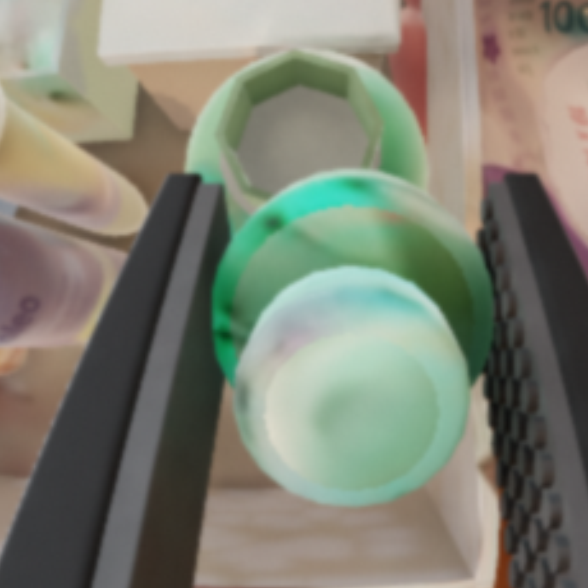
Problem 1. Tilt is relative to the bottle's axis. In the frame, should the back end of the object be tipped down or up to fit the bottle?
up
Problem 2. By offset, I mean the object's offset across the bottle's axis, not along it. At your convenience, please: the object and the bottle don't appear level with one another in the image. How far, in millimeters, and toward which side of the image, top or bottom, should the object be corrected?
Toward the top, 27.0 mm
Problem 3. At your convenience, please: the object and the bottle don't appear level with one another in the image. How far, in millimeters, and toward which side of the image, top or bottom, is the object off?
Toward the bottom, 27.0 mm
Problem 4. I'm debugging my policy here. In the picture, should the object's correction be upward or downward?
Upward
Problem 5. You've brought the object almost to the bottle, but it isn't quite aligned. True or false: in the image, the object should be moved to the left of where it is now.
True
